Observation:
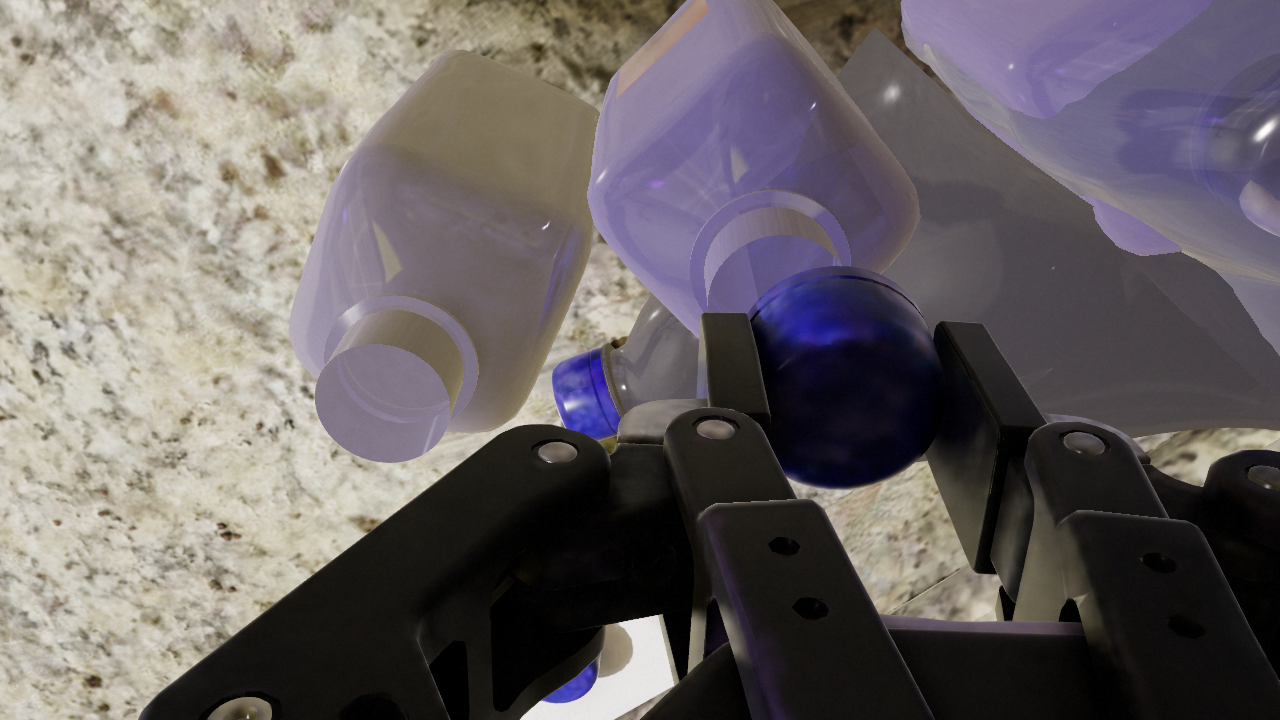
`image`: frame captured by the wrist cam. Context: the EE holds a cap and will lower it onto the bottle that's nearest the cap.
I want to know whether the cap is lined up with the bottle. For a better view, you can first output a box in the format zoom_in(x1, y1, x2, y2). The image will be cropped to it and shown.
zoom_in(610, 150, 1000, 540)
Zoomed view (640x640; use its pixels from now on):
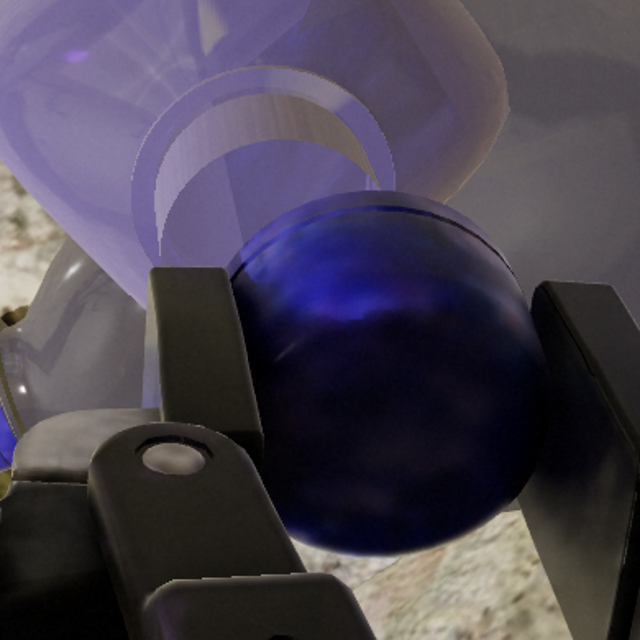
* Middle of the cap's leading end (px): [362, 330]
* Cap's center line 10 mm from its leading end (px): [375, 385]
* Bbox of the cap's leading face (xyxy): [204, 189, 521, 458]
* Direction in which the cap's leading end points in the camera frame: [0.03, -0.52, 0.85]
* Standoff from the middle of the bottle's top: 25 mm
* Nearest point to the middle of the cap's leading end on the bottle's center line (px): [304, 349]
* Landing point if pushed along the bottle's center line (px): [328, 233]

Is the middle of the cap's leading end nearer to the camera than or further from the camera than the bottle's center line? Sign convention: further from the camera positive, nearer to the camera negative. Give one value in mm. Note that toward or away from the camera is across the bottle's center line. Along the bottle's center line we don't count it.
0

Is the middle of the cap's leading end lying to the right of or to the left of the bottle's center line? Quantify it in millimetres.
6 mm right

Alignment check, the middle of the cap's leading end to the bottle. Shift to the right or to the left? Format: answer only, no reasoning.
Left

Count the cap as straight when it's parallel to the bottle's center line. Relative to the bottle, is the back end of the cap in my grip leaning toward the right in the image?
No

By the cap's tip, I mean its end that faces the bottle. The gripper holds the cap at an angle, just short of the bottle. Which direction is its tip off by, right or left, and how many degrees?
Right, 3 degrees

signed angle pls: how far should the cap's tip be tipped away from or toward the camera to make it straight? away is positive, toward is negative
+4°

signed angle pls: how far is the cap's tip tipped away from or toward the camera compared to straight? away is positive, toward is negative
-4°
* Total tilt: 5 degrees
